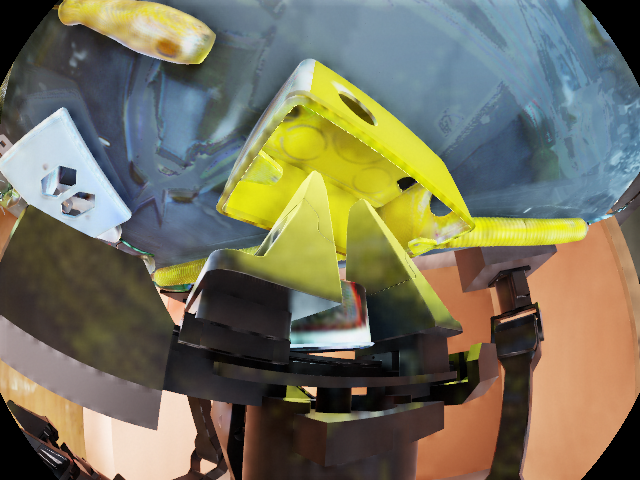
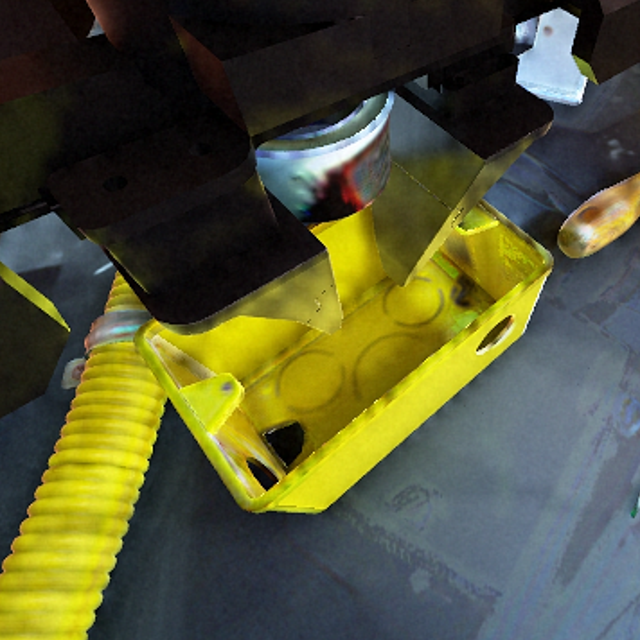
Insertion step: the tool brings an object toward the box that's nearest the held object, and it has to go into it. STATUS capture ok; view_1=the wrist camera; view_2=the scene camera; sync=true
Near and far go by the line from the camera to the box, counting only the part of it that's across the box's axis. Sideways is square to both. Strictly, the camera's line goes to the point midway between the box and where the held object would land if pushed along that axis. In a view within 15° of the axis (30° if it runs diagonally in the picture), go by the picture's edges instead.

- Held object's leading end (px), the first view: [319, 295]
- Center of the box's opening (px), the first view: [360, 218]
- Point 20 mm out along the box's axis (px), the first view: [364, 260]
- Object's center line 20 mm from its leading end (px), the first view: [321, 344]
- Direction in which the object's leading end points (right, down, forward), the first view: [-0.05, -0.87, 0.49]
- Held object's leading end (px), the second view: [318, 165]
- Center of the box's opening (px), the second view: [358, 293]
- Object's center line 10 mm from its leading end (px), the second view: [306, 135]
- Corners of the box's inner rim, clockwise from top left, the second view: [139, 334], [425, 160], [551, 257], [254, 501]
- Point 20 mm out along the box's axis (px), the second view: [342, 252]
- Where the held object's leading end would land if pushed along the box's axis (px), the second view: [347, 243]
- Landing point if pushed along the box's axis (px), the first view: [319, 229]
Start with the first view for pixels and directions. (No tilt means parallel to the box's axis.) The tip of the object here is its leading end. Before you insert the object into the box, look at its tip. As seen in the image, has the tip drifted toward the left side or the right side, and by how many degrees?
The left side, 3 degrees
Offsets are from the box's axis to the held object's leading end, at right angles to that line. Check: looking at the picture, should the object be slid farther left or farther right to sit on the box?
Farther right
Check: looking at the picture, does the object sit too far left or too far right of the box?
Too far left
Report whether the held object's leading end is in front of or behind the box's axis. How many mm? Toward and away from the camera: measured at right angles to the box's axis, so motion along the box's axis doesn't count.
Behind, 8 mm
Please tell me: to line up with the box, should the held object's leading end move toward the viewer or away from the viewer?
Toward
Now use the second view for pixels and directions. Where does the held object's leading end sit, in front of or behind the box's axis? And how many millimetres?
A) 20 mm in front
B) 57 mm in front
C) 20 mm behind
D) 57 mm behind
C
